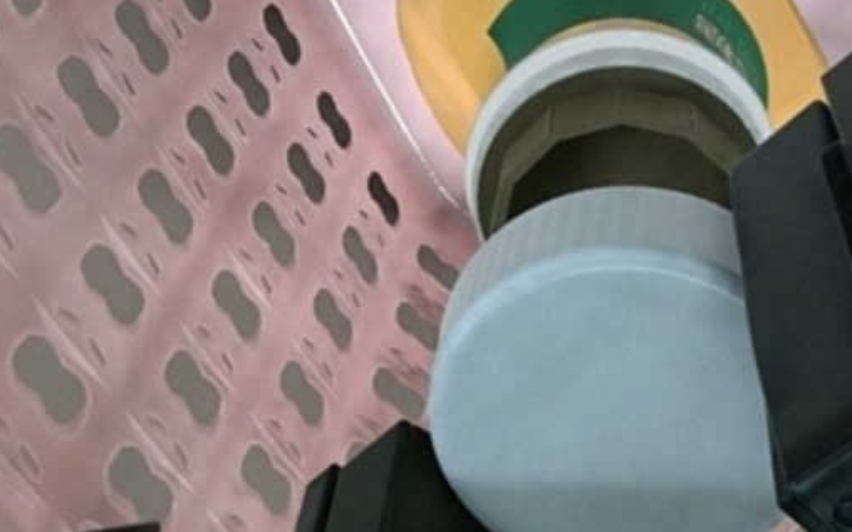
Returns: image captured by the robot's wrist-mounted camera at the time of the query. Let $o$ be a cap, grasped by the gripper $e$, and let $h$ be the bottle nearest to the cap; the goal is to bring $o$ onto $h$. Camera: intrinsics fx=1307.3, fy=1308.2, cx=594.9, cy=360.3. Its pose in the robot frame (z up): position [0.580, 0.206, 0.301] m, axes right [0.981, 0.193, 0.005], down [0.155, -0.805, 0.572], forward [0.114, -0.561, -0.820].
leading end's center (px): (630, 360)
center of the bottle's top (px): (624, 237)
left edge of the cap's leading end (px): (442, 363)
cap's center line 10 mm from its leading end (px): (626, 415)
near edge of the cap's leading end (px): (623, 184)
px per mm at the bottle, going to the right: 8.1
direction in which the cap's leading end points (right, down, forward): [0.06, -0.52, 0.85]
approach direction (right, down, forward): [0.00, -0.57, 0.82]
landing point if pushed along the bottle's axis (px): (623, 209)
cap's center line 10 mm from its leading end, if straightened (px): (633, 420)
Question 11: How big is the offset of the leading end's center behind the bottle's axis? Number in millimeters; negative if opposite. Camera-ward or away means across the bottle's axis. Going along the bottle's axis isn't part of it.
-3.9
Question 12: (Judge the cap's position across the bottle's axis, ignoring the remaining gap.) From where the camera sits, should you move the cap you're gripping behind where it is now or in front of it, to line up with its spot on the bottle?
Behind
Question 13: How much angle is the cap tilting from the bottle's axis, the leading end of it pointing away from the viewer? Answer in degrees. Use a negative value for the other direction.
+4
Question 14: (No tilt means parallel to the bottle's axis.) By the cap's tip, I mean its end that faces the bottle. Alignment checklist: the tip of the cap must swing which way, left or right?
left
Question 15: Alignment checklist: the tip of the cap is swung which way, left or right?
right
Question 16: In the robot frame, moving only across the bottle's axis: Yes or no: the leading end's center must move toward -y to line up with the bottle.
yes
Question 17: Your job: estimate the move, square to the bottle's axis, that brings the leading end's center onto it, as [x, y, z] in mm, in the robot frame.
[0.9, -3.8, 0.0]
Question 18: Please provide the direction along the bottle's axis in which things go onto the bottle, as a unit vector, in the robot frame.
[0.00, 0.00, -1.00]
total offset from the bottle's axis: 3.9 mm
